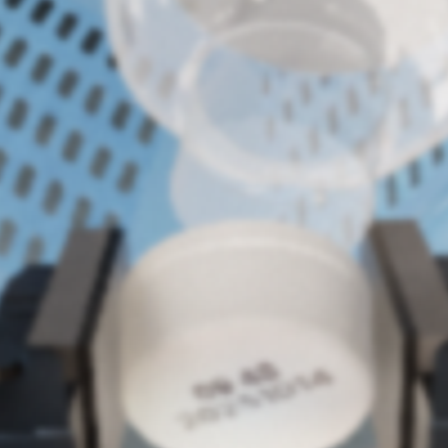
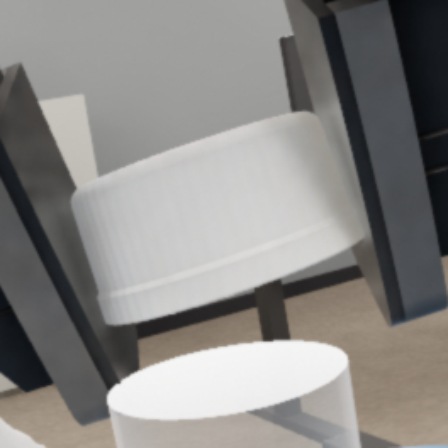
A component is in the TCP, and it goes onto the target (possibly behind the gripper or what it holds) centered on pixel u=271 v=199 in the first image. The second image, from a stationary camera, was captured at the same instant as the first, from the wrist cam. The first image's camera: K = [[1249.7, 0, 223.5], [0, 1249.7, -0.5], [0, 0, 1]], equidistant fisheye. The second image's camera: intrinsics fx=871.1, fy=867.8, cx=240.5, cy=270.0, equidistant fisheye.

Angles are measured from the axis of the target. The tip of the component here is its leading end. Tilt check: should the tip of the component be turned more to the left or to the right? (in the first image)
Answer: right

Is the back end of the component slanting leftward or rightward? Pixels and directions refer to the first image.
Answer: It slants rightward.

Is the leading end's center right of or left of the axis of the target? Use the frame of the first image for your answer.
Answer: left

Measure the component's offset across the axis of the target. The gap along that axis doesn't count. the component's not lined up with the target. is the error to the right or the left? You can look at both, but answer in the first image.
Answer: to the left

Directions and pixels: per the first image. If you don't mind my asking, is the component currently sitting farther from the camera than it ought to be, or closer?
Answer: farther

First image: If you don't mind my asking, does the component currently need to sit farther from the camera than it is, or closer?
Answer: closer

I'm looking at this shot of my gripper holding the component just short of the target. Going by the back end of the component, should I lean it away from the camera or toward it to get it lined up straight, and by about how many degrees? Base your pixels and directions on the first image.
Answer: Toward the camera, 2°
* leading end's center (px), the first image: (245, 305)
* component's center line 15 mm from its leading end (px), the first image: (248, 405)
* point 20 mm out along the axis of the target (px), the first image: (249, 319)
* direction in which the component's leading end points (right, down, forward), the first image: [-0.02, -0.58, 0.81]
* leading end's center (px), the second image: (235, 277)
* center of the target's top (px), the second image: (226, 375)
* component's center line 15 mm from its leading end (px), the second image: (191, 150)
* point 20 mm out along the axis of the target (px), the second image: (192, 181)
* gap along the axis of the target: 8.2 mm
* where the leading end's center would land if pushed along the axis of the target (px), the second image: (246, 347)
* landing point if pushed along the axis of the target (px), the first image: (253, 259)
